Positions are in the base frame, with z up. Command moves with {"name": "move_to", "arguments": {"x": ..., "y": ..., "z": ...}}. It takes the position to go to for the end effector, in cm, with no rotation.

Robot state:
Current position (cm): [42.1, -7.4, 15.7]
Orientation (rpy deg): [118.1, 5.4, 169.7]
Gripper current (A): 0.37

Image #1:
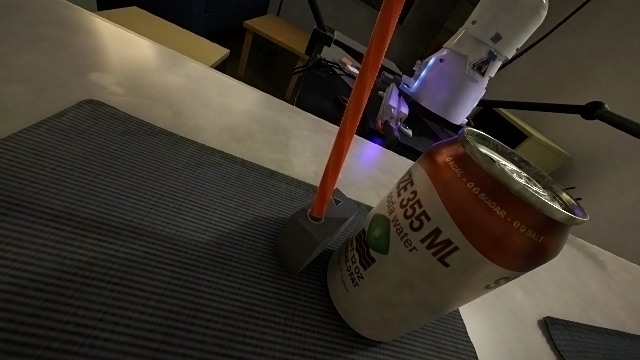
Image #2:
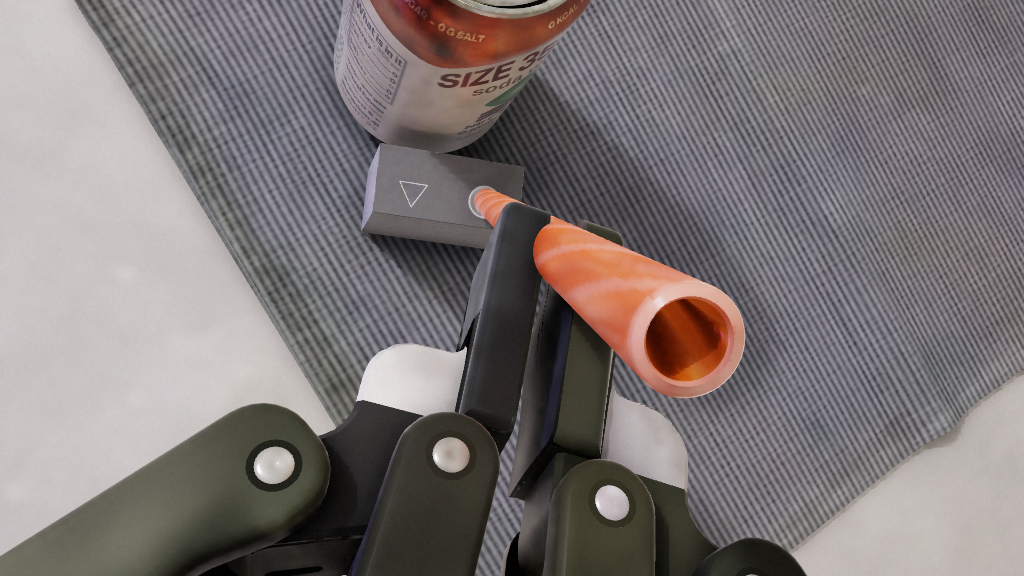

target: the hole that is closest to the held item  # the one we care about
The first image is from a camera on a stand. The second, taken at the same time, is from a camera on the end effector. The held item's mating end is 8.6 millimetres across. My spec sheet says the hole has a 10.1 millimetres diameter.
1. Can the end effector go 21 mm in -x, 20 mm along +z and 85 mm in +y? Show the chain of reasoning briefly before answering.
Now at [42.1, -7.4, 15.7]
Move by [-2.1, 8.5, 2.0]
x: 42.1 - 2.1 = 40.0
y: -7.4 + 8.5 = 1.1
z: 15.7 + 2.0 = 17.7
Final answer: {"name": "move_to", "arguments": {"x": 40.0, "y": 1.1, "z": 17.7}}
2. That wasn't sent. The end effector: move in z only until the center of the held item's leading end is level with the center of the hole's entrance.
{"name": "move_to", "arguments": {"x": 42.1, "y": -7.4, "z": 15.5}}
